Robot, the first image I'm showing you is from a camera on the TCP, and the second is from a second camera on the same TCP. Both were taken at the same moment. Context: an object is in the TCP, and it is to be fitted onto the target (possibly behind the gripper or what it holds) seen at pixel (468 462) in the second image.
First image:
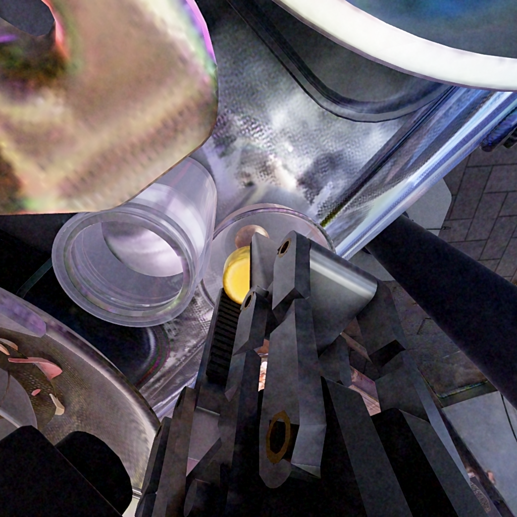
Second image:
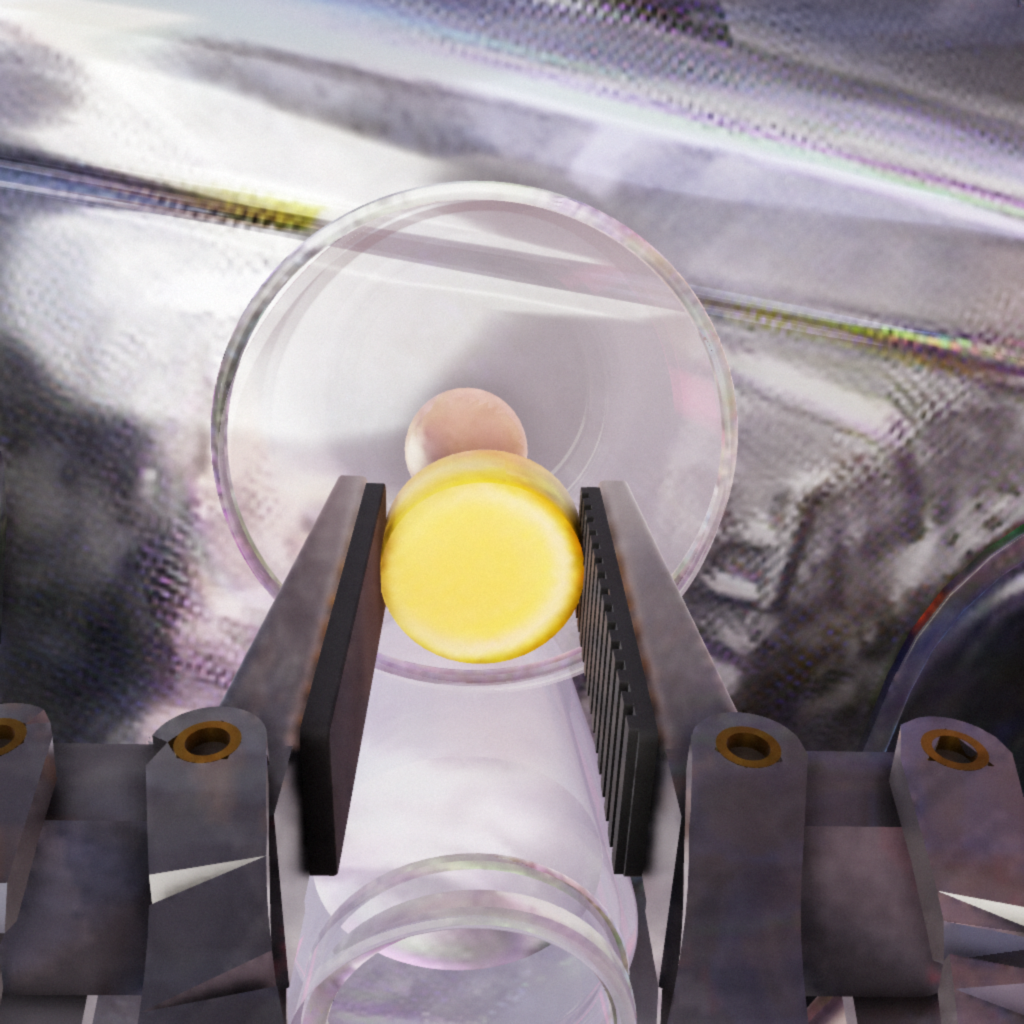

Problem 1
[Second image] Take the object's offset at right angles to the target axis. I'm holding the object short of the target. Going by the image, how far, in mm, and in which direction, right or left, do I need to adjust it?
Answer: 1 mm, left
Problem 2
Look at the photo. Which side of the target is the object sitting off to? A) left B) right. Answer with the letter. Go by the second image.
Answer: B
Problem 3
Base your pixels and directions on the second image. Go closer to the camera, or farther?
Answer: Closer.
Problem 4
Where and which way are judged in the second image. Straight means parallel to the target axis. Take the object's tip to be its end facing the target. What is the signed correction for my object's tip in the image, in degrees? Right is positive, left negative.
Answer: -3°
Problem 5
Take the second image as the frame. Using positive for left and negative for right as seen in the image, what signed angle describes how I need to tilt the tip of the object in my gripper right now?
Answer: 3°
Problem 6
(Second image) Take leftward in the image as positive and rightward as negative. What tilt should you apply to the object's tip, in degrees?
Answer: 3°
